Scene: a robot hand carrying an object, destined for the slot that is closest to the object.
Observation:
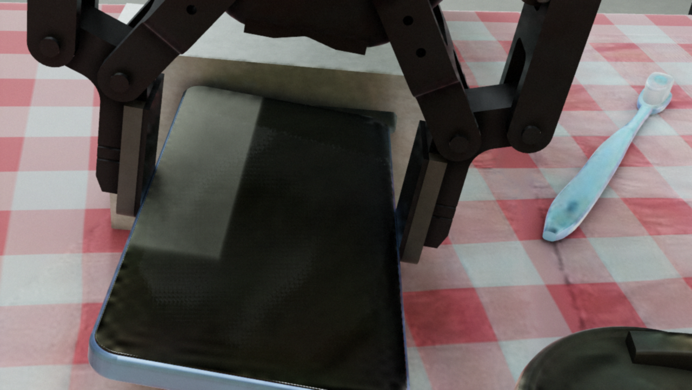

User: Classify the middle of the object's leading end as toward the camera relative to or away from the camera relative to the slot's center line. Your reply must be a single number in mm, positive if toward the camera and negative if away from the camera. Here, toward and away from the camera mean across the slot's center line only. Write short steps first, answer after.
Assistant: Leading end at [286, 109], slot at [293, 114]
Gap along the axis ≈ 1.1 mm
Pushed straight in, it lands at [286, 107]
Its miss has a component of 5.6 px toward the camera
Scale that way ≈ 2.39 px/mm
Offset = 5.6 / 2.39 = 2.3 mm
Final answer: 2.3
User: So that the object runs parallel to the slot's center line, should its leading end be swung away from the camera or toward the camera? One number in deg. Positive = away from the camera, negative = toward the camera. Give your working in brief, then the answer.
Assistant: If it were straight, the object would be seen about 28° from end-on
It's seen about 23° from end-on
Its rear end leans 28 - 23 = 5° toward the camera, so its leading end points away from the camera
Final answer: -5
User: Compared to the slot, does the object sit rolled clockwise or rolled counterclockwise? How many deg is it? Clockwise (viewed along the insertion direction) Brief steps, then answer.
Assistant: Across its leading end, its midline runs from [193, 92] to [378, 125]
Matched to the slot, that would run from [193, 101] to [379, 117]
So it's rolled about 6° clockwise
Final answer: clockwise, 6°
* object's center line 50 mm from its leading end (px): [278, 169]
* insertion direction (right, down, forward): [0.01, -0.54, 0.84]
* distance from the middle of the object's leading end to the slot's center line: 3.5 mm
